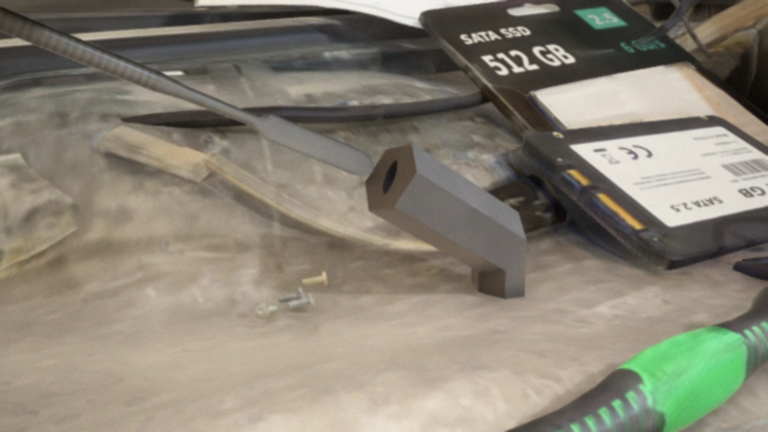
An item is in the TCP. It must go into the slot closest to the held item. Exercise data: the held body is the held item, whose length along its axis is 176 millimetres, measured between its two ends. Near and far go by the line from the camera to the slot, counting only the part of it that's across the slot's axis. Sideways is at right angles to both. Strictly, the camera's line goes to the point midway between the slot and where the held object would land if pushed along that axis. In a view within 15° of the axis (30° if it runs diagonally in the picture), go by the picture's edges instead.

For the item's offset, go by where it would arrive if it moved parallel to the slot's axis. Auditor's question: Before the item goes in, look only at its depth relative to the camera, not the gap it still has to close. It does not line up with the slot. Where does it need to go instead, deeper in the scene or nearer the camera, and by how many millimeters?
Nearer the camera, 4.7 mm

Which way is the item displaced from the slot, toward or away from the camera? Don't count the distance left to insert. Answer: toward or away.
away

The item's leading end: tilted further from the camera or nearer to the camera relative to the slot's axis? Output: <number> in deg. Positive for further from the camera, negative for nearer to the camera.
-1

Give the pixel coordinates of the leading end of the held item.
(373, 168)

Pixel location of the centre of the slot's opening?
(390, 177)

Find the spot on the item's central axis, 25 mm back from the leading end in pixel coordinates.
(282, 132)

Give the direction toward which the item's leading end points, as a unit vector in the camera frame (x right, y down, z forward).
[0.79, 0.29, 0.54]

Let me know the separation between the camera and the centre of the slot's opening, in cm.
17.8 cm

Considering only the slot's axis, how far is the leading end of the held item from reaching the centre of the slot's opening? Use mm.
2.2 mm

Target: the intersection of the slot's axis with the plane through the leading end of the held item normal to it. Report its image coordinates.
(383, 173)

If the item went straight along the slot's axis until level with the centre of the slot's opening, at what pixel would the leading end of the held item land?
(380, 172)
